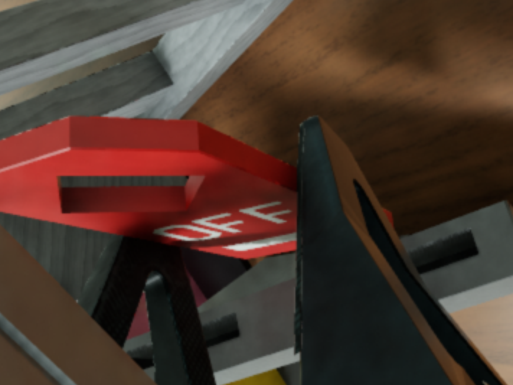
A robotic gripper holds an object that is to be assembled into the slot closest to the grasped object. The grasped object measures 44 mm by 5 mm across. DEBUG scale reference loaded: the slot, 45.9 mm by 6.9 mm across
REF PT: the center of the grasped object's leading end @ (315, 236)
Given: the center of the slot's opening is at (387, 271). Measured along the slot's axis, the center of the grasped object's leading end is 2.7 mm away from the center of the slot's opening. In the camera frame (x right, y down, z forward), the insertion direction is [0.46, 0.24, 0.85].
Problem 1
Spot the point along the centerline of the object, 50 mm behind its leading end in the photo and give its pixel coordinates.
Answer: (203, 203)
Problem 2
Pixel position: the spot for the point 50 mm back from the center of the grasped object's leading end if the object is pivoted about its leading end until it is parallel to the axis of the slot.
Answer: (206, 191)
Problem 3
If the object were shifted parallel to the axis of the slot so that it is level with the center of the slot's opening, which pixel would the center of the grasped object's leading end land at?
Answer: (319, 238)
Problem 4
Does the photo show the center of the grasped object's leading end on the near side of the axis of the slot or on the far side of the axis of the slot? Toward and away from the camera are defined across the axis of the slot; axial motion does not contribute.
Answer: far side
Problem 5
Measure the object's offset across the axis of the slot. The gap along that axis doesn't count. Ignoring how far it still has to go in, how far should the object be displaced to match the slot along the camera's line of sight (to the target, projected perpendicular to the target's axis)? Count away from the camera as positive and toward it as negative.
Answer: -21.3 mm
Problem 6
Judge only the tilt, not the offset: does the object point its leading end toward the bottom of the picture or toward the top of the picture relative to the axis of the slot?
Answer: up
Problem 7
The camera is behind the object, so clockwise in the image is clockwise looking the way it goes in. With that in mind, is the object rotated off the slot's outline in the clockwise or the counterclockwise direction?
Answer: It's rotated off in the clockwise direction.
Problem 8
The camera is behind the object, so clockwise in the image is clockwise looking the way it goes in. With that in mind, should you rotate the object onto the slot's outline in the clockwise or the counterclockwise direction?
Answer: Rotate it in the counterclockwise direction.
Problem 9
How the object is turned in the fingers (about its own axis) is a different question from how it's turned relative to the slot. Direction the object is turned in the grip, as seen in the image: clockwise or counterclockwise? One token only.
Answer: clockwise
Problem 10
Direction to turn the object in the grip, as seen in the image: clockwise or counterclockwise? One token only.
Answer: counterclockwise
